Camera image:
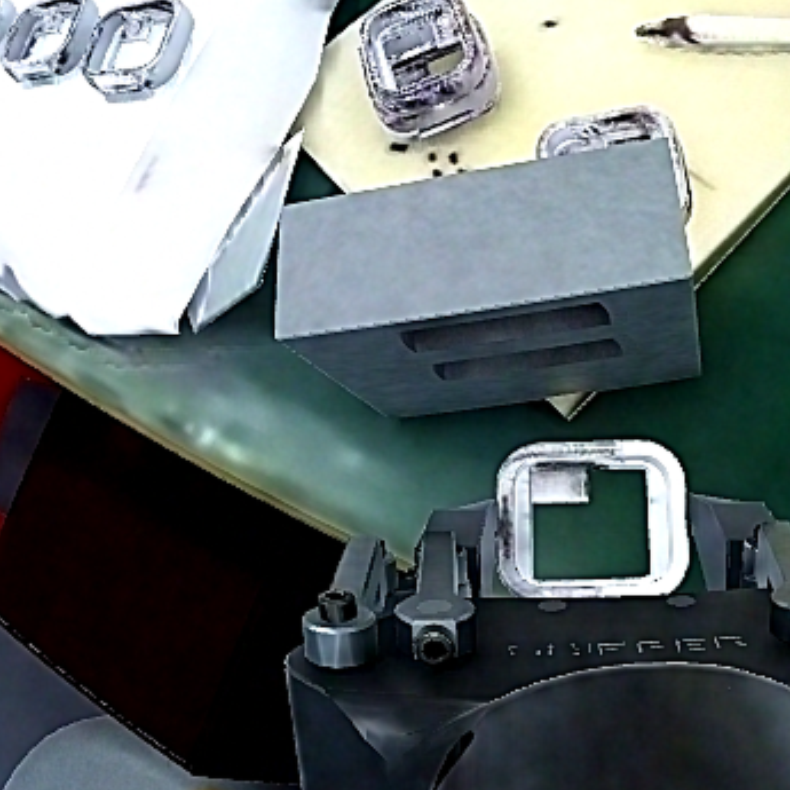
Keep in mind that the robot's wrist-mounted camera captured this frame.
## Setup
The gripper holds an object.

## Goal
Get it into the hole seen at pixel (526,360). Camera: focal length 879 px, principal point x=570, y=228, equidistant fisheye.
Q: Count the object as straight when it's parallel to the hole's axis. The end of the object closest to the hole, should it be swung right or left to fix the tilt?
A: It should be swung left.

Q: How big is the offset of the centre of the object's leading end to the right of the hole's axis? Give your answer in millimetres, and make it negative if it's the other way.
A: +15.1

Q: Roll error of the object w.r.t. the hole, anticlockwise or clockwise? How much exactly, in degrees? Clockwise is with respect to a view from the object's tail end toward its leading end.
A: 11° clockwise

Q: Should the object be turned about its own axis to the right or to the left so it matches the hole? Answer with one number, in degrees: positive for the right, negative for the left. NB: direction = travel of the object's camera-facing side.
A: -11

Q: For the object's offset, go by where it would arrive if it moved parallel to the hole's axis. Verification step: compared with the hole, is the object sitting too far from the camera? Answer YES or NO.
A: NO

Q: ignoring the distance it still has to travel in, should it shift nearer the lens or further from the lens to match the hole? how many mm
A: further from the lens, 11.8 mm

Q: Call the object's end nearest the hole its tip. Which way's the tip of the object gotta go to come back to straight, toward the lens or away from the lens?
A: Away
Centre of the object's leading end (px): x=589, y=441
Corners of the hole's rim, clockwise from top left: x=426, y=365, x=617, y=337, x=624, y=355, x=443, y=381
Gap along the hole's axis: 28.4 mm
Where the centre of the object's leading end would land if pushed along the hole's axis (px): x=578, y=342
